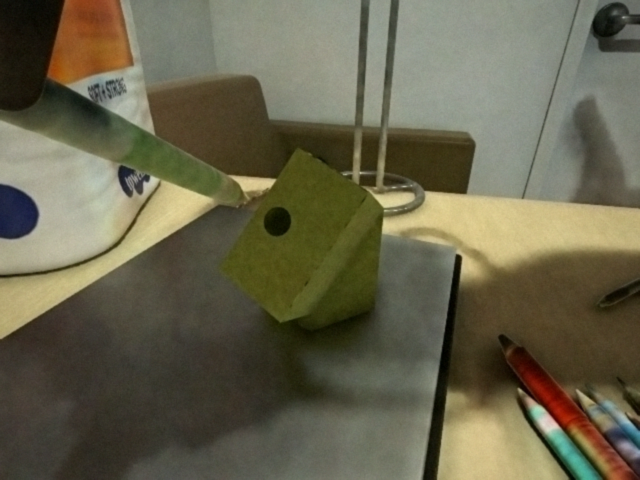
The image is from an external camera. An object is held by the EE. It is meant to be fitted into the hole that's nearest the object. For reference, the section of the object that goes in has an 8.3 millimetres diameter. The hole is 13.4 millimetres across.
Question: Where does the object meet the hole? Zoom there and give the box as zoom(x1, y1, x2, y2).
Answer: zoom(170, 110, 340, 280)
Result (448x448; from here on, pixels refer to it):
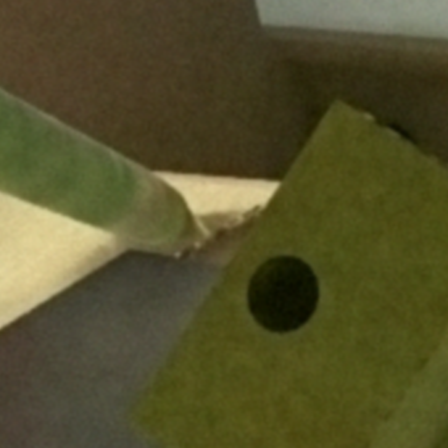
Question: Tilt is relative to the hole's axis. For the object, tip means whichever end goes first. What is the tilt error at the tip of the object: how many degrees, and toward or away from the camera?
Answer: 7° away from the camera
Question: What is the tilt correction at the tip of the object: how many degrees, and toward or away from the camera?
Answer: 7° toward the camera
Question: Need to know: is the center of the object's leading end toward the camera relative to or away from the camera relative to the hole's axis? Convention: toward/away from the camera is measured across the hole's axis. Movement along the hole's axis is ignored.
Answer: toward
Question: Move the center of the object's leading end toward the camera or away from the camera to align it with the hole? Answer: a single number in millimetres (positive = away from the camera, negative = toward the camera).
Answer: 3.5
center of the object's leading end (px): (204, 235)
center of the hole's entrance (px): (282, 293)
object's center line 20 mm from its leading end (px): (138, 205)
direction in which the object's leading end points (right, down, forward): [0.20, 0.07, 0.98]
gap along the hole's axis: 36.5 mm
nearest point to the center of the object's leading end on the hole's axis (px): (172, 258)
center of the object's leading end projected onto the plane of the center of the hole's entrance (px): (308, 275)
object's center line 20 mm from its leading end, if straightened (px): (121, 203)
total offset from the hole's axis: 5.7 mm
